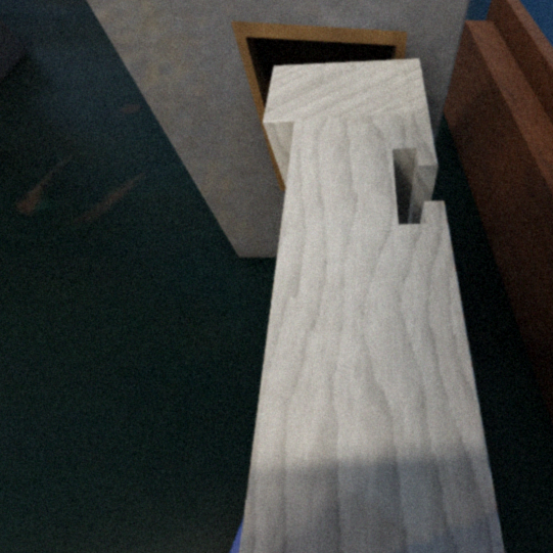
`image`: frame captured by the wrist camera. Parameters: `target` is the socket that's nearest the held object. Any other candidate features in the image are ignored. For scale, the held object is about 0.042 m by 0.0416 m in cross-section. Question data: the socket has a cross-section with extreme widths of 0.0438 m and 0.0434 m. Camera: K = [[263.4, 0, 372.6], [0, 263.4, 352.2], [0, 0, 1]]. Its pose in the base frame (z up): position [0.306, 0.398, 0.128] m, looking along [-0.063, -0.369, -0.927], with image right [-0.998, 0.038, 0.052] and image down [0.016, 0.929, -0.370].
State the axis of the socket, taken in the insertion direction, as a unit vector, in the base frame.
[0.00, -1.00, 0.00]

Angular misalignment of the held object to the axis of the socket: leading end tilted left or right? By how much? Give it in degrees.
0 deg

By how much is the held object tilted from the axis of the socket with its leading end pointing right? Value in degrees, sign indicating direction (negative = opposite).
0

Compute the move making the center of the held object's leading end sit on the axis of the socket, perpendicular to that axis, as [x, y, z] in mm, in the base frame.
[8.5, 0.0, -0.1]

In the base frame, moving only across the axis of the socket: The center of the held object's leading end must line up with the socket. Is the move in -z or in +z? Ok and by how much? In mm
-z, 0.1 mm

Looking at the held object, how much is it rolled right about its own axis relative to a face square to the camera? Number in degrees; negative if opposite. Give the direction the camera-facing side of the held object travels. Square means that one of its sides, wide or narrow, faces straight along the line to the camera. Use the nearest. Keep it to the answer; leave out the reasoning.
-5

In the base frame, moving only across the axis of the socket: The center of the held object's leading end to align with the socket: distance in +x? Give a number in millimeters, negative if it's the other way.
8.5

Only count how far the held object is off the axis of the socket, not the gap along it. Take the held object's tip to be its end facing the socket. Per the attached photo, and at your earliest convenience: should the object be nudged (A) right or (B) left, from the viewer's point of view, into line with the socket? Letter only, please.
B

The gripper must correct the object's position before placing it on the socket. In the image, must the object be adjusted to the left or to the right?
To the left

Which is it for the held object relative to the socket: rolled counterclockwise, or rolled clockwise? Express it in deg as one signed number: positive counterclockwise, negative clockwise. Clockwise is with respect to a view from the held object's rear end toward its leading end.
4

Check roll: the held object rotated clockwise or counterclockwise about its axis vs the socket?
counterclockwise

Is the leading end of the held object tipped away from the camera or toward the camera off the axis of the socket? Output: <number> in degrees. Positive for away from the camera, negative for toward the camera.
-1

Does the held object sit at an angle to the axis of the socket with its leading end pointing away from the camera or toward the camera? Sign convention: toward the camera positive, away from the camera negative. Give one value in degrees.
1
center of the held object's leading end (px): [353, 143]
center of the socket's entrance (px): [329, 128]
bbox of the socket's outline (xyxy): [245, 36, 396, 186]
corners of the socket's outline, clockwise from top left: [245, 36], [396, 45], [383, 186], [284, 184]
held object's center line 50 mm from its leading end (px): [353, 255]
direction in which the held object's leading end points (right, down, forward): [-0.03, -0.93, 0.36]
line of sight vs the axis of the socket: 28 deg
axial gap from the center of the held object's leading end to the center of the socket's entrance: 8.1 mm
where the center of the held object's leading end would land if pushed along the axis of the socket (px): [353, 129]
